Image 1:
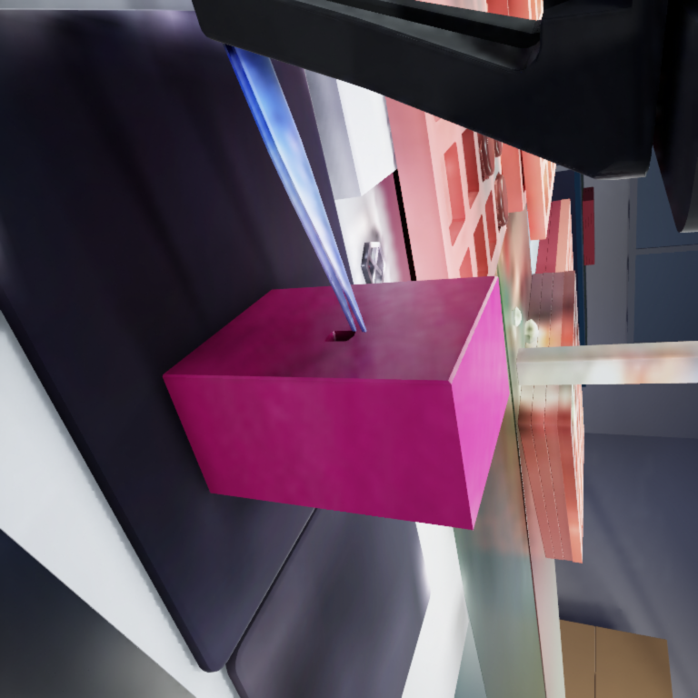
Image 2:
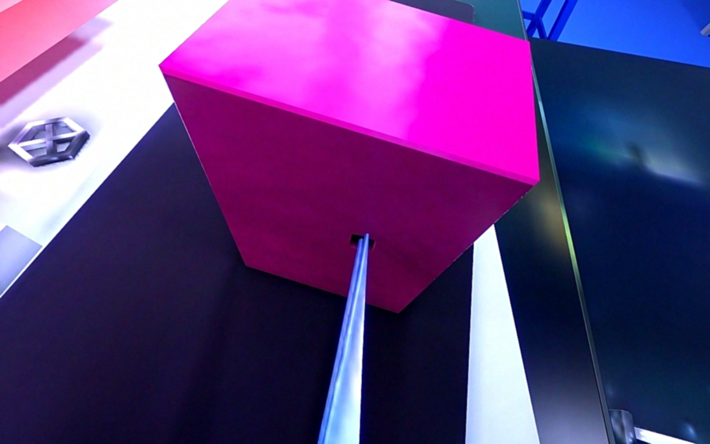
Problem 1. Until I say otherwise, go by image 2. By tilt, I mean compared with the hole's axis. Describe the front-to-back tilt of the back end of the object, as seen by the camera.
Leaning away from the camera

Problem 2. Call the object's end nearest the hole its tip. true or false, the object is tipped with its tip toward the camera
true

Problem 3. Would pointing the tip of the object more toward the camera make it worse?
Yes

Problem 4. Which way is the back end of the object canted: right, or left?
It's canted right.

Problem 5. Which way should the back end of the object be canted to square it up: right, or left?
It should be canted left.

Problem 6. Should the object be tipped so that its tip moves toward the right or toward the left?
Its tip should move toward the right.

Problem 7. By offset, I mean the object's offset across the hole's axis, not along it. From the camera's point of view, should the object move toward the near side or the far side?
Toward the far side.

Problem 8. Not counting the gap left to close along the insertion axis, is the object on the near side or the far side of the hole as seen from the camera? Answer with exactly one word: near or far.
near
